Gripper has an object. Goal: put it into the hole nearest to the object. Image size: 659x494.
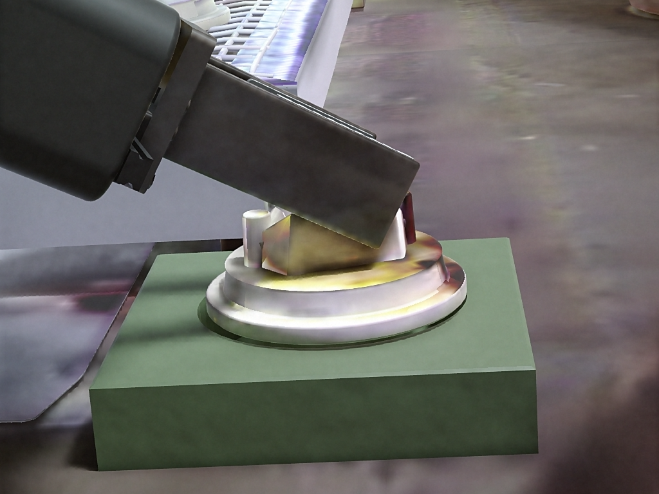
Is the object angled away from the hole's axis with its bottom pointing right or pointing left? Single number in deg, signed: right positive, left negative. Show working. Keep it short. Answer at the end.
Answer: Bottom at [336, 299]
10 mm back along its center line: [334, 262]
If it were straight, that would be at [334, 262]
The difference has a component of 0.2 px left
At about 3.88 px/mm, that's 0.2 / 3.88 = 0.1 mm
Its rear end leans asin(0.1 / 10) = 1° that way, so its bottom points right
Answer: 1
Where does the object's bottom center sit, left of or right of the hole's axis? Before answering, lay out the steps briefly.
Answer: Bottom at [336, 299], hole at [331, 300]
Gap along the axis ≈ 1.5 mm
Pushed straight in, it lands at [337, 304]
Its miss has a component of 4.9 px right
Scale that way ≈ 3.84 px/mm
Offset = 4.9 / 3.84 = 1.3 mm
Answer: Right
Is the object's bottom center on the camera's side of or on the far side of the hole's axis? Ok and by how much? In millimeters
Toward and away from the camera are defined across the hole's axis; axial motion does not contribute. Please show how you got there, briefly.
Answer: Bottom at [336, 299], hole at [331, 300]
Gap along the axis ≈ 1.5 mm
Pushed straight in, it lands at [337, 304]
Its miss has a component of 4.8 px towards the camera
Scale that way ≈ 1.24 px/mm
Offset = 4.8 / 1.24 = 3.9 mm
Answer: Camera's side, 3.9 mm
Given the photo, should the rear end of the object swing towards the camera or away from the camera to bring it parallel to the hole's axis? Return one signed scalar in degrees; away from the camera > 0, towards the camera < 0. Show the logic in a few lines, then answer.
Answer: If it were straight, the object would be seen about 71° from end-on
It's seen about 71° from end-on
Its rear end leans 71 - 71 = 0°
Answer: 0
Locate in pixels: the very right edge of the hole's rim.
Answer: [466, 290]
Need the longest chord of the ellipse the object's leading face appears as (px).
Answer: 260 px
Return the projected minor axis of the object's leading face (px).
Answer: 85 px
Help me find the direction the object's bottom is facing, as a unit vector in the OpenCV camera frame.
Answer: [0.07, 0.95, 0.29]
